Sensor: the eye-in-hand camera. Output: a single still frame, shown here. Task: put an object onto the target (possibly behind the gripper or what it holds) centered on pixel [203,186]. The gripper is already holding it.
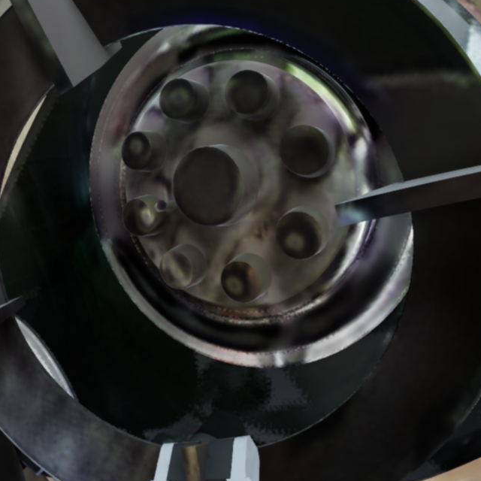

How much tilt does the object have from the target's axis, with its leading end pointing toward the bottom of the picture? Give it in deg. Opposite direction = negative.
1
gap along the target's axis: 34.1 mm
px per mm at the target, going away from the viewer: 1.7
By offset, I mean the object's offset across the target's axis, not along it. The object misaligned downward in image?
Yes
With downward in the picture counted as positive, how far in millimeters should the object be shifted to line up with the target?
-26.2 mm
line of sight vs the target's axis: 29°
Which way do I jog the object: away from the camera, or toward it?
away
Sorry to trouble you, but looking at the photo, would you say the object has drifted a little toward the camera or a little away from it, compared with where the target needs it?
toward
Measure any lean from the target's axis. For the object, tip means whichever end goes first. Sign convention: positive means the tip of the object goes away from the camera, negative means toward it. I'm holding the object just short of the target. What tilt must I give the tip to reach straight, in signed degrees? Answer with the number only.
-16
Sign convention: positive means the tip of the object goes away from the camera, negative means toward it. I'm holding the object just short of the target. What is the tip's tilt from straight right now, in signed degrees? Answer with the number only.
16
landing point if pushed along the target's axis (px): [218, 236]
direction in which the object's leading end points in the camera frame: [0.28, -0.23, 0.93]
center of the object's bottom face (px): [182, 249]
